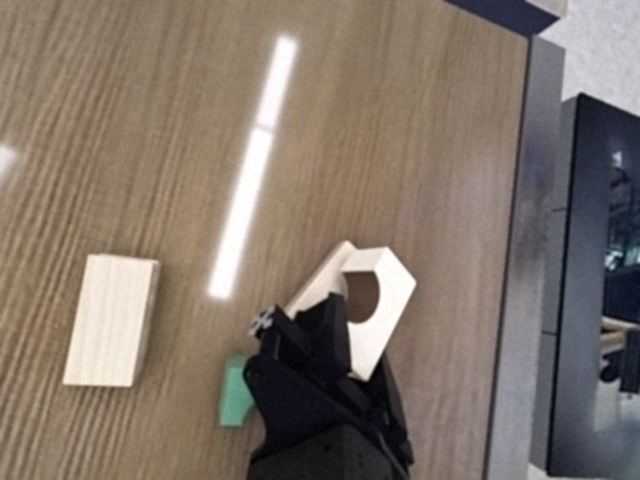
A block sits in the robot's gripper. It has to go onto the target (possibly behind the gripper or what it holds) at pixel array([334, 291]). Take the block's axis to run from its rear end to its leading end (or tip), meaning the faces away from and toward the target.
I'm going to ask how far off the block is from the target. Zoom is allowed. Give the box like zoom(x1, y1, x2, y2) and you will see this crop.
zoom(220, 170, 470, 420)
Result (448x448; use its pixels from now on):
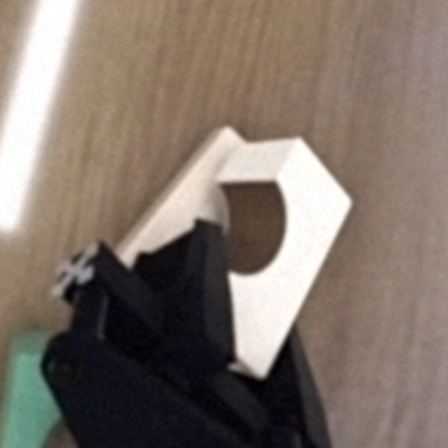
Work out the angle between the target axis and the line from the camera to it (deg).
19
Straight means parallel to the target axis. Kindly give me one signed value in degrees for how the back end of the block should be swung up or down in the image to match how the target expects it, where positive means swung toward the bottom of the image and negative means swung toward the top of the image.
+6°
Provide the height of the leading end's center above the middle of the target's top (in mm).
12.9
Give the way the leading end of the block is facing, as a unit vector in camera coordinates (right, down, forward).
[-0.59, 0.09, 0.80]
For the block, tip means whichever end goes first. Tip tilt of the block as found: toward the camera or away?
As found, the tip is tilted 18° toward the camera.
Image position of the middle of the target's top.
[205, 218]
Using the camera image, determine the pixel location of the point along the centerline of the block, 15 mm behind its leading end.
[250, 250]
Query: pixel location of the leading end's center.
[217, 247]
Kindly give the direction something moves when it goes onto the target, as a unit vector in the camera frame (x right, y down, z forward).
[-0.29, 0.08, 0.95]
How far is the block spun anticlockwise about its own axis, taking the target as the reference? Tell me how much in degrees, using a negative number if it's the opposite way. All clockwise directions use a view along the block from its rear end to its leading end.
0
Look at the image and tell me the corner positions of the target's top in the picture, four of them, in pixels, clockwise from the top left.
[228, 124], [286, 179], [181, 316], [116, 261]
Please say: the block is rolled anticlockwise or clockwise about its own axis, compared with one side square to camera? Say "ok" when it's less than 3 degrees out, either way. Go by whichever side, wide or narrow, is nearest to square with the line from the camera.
clockwise
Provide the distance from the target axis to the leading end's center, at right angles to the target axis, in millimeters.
8.1
